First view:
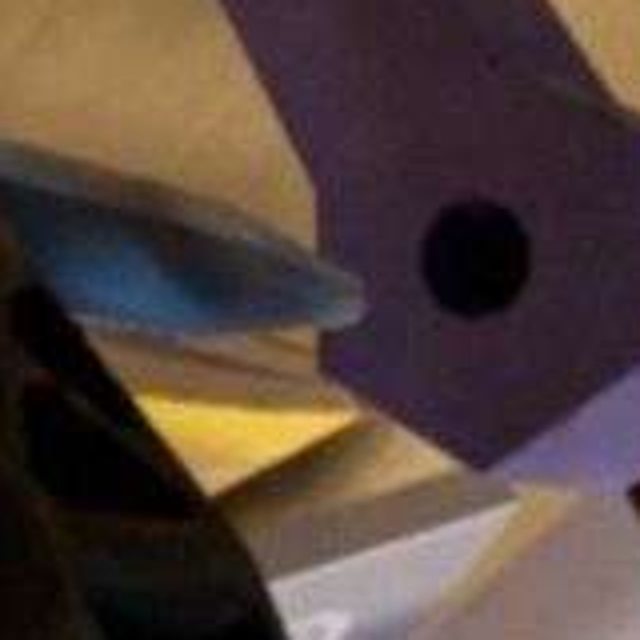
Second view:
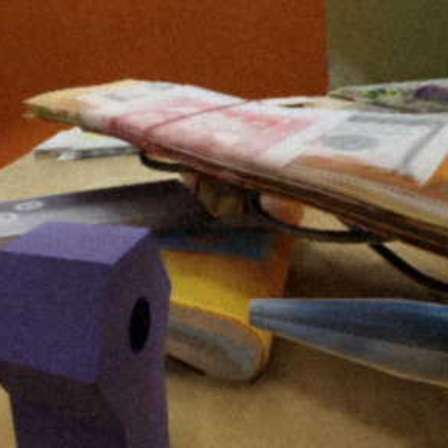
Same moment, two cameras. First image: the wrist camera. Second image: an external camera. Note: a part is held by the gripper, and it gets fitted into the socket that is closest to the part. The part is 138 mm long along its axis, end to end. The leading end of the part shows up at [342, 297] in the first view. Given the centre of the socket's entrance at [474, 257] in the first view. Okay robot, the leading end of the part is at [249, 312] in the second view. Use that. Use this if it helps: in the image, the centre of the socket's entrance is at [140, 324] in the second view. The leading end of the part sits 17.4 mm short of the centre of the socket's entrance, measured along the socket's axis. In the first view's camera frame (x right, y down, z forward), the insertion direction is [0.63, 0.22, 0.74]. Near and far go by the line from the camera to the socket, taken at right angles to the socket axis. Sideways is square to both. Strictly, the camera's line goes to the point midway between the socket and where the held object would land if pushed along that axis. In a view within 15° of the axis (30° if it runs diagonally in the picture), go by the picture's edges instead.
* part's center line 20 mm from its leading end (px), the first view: [177, 264]
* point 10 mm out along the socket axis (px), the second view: [198, 335]
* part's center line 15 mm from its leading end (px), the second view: [360, 329]
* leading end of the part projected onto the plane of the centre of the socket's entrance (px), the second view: [146, 296]
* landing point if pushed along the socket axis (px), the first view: [462, 321]
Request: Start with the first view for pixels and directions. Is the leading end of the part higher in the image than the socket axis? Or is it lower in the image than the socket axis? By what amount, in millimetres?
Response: 4.8 mm lower
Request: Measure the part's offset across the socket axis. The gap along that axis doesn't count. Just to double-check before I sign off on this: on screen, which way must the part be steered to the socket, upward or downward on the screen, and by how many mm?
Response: Upward, 4.8 mm
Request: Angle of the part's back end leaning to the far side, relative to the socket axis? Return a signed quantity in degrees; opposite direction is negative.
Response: 1
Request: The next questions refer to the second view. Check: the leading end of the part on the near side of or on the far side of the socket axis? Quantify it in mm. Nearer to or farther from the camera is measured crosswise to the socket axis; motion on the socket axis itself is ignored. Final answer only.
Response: 1.1 mm to the far side
